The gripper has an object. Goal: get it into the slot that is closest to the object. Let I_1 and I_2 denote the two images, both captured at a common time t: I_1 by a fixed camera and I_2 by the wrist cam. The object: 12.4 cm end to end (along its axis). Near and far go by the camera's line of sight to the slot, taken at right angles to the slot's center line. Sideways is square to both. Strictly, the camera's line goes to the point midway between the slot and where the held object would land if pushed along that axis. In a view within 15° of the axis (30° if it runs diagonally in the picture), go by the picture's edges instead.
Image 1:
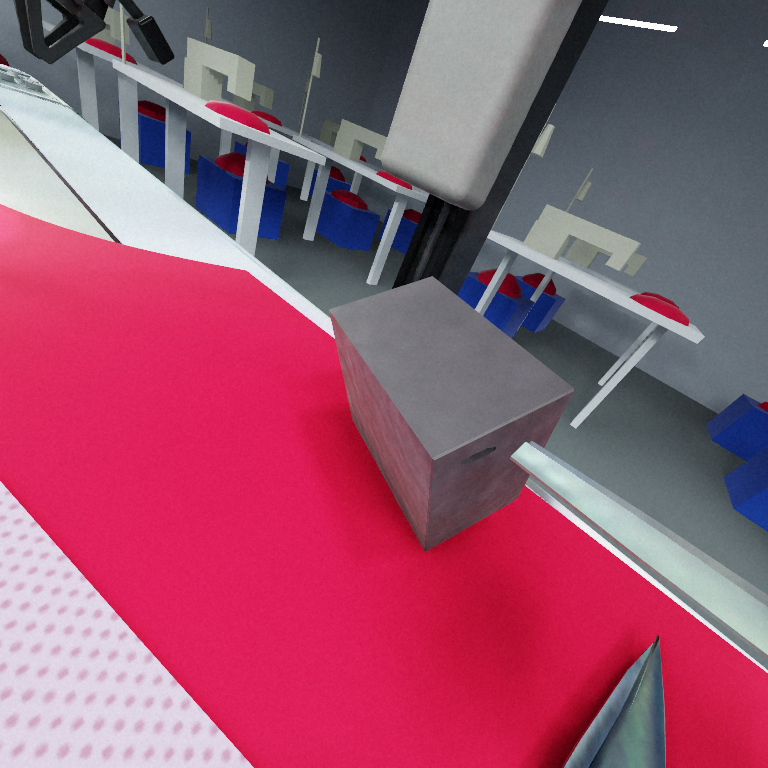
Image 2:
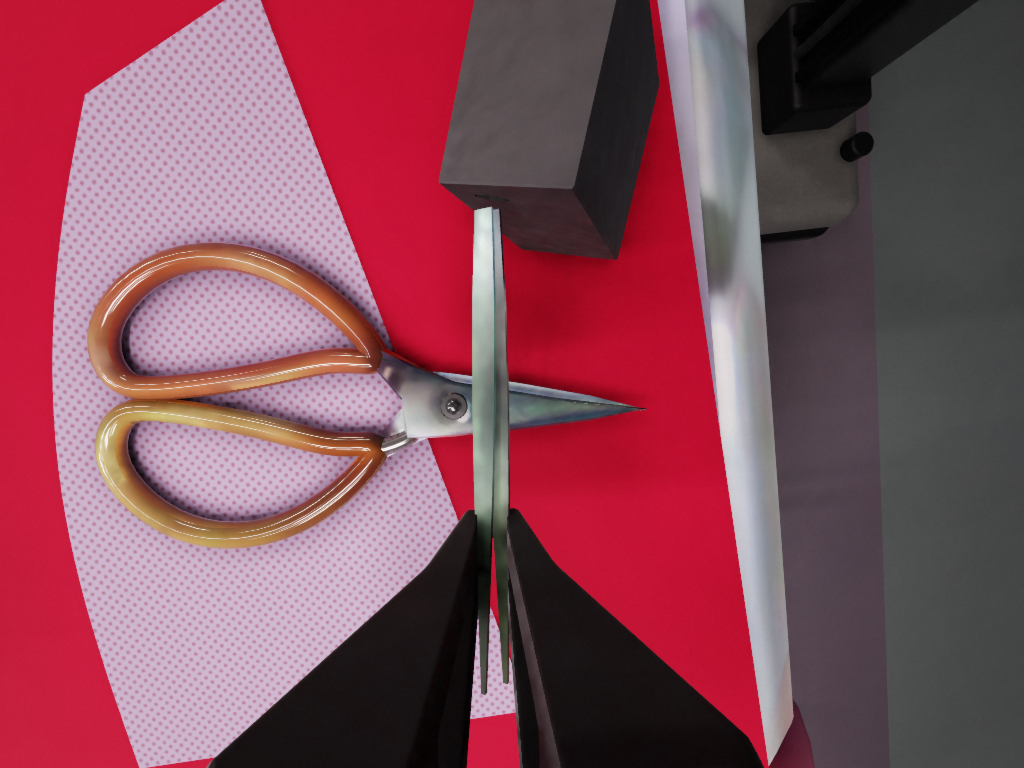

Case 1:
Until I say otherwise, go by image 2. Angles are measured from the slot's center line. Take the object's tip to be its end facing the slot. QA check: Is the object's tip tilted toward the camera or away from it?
The tip is tilted 8° away from the camera.
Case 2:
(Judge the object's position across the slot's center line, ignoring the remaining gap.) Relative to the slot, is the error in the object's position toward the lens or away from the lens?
Toward the lens
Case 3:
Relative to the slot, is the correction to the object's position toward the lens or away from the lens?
Away from the lens
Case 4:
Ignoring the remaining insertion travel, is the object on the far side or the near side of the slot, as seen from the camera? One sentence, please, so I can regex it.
It is on the near side.
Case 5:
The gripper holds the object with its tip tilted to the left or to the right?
The tip is tilted to the left.
